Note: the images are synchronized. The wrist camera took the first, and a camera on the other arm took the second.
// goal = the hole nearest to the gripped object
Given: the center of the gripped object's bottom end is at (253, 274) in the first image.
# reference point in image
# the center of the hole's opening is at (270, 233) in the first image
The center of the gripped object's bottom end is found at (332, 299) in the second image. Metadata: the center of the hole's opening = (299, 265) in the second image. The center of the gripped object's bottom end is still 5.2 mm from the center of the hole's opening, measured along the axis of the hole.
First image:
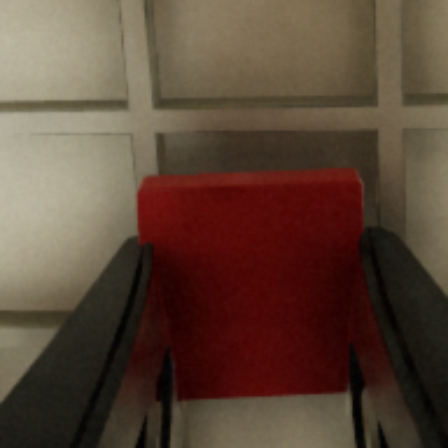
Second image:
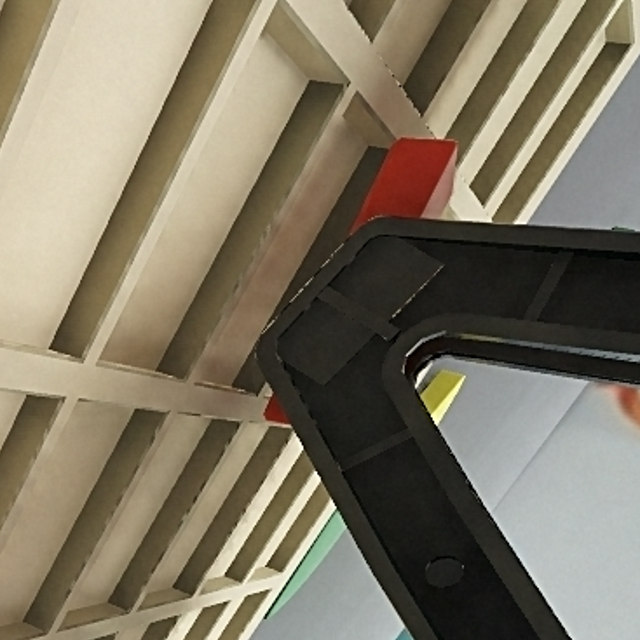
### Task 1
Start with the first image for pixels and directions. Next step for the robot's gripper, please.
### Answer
Swing the gripped object's rear end 5.6° left and 7.3° farther from the camera, pivoting on its leading end. Move the gripped object 1.1 mm right and 2.8 mm closer to the camera. Then push it straight in.
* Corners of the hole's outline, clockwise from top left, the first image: (156, 133), (376, 130), (381, 329), (172, 327)
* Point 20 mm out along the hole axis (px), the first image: (252, 332)
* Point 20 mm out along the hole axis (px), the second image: (510, 311)
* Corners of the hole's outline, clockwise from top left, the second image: (355, 91), (402, 149), (257, 395), (194, 382)
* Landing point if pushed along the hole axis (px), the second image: (282, 287)
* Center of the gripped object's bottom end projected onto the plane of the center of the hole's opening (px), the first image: (257, 251)

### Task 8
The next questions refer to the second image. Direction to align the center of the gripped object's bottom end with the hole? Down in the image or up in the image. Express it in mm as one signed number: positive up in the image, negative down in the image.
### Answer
+2.3

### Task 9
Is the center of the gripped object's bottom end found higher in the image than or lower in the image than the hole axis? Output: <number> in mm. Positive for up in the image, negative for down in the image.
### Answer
-2.3

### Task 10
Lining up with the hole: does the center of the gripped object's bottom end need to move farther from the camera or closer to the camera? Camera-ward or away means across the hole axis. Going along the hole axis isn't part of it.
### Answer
Farther
